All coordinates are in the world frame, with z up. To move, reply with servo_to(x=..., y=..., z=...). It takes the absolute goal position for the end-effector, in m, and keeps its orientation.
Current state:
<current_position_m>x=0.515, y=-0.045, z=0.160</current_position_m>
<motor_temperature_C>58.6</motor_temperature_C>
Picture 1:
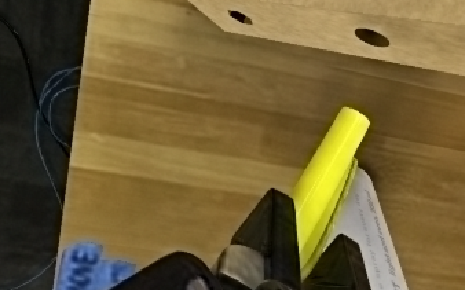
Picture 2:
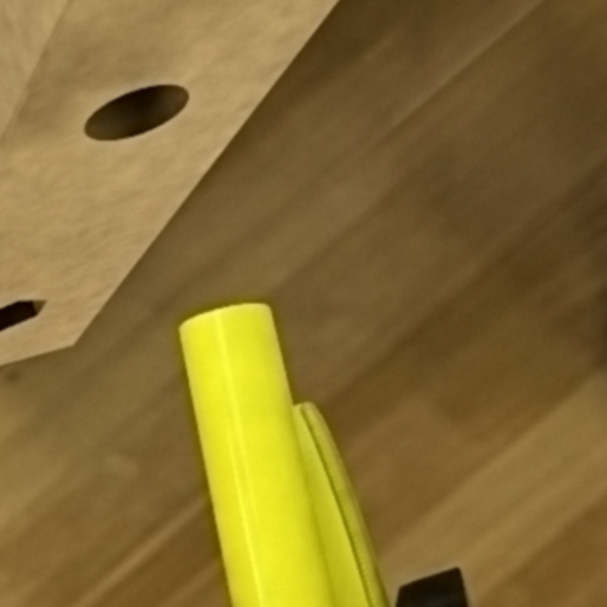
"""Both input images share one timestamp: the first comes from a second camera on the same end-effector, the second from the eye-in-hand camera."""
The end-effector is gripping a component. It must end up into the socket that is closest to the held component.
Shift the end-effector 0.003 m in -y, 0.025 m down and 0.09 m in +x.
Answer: servo_to(x=0.605, y=-0.048, z=0.135)
